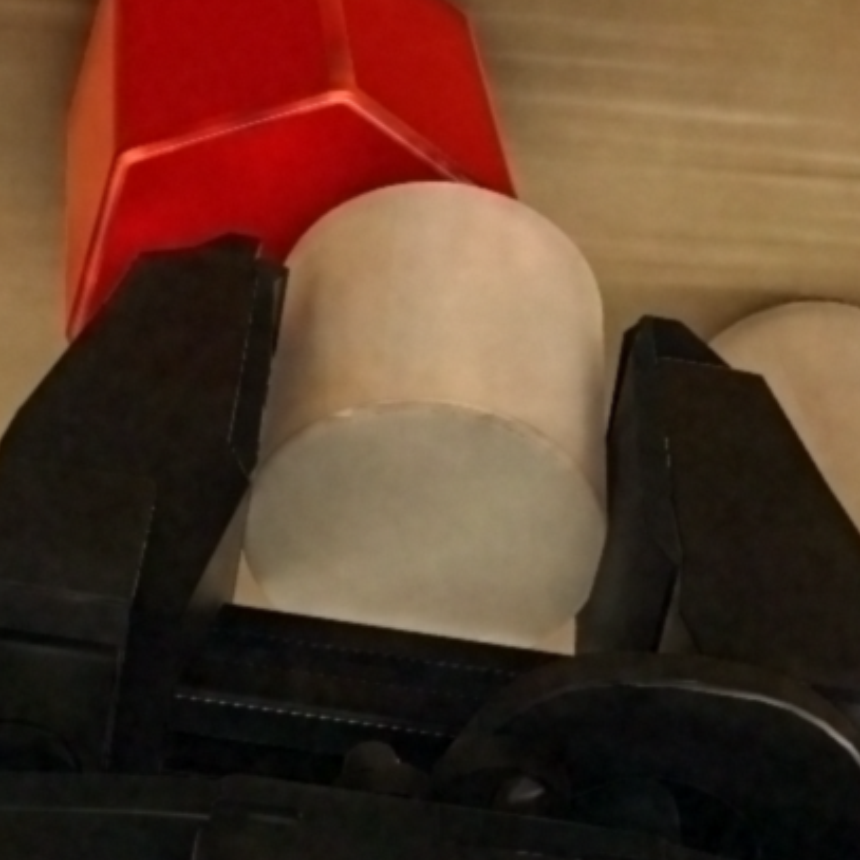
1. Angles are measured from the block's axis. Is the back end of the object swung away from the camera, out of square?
Yes

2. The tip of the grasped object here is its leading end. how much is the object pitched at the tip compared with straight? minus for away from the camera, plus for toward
+2°

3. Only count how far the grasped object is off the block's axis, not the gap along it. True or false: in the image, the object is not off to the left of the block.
True

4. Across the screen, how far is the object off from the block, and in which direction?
12 mm to the right

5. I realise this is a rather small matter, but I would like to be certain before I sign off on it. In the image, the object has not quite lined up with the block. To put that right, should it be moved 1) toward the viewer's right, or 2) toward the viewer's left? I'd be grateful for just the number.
2

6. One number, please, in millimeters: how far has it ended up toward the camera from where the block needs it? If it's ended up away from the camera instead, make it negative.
-1 mm

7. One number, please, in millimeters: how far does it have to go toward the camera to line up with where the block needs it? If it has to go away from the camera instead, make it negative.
+1 mm

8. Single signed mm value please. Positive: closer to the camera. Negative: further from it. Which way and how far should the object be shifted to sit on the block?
1

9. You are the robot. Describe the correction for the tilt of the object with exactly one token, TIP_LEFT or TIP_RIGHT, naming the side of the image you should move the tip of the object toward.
TIP_LEFT

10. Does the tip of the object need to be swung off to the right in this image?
No.
